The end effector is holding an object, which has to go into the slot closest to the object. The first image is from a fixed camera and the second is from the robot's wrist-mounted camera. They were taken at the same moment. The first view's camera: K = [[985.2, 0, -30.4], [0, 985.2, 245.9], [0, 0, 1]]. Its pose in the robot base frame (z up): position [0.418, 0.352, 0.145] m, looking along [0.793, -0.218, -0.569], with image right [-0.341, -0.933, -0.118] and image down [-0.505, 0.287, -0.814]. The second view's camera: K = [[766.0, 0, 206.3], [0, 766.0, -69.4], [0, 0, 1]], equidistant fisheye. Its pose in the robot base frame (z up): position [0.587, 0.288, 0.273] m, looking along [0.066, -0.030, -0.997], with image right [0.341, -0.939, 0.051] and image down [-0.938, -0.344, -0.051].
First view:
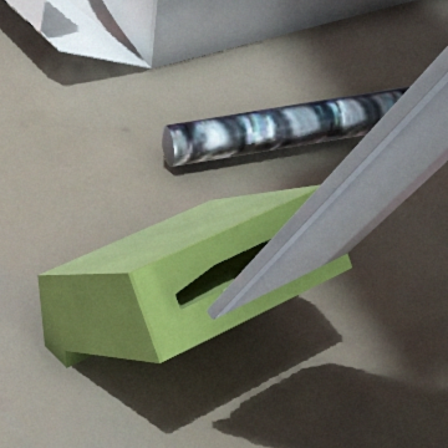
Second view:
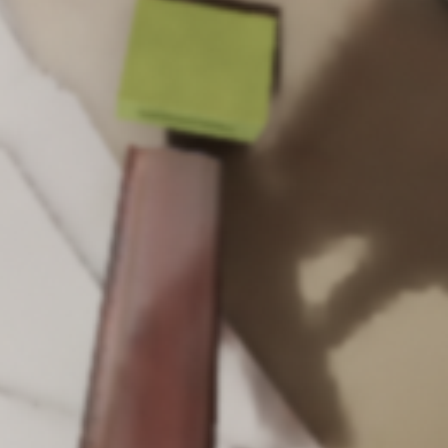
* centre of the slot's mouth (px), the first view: (246, 264)
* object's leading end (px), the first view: (276, 278)
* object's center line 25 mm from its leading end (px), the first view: (347, 206)
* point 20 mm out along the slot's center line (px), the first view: (320, 261)
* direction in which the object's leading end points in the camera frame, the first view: [-0.17, 0.47, 0.87]
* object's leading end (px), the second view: (176, 152)
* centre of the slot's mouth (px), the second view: (189, 121)
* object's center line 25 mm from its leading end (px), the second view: (170, 212)
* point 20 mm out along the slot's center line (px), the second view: (180, 181)
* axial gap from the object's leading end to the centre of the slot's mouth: 10 mm
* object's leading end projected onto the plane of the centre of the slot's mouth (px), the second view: (181, 122)
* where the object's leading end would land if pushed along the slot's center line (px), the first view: (239, 279)

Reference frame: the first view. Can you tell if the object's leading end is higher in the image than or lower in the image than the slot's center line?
lower

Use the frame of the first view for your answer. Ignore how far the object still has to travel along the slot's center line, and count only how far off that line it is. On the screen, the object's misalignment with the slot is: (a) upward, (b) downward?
(b) downward

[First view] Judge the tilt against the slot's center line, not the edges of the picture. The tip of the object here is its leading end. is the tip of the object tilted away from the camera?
yes

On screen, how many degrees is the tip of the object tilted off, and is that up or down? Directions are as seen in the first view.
26°, down

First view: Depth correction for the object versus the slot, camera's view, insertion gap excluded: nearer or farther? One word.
farther

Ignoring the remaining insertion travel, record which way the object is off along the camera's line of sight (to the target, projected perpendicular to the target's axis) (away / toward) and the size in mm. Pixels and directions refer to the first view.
Toward, 2 mm

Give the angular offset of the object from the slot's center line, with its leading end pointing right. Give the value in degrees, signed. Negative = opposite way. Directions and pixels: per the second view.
-2

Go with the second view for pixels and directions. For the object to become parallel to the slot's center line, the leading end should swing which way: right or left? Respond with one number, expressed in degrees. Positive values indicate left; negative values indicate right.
-2
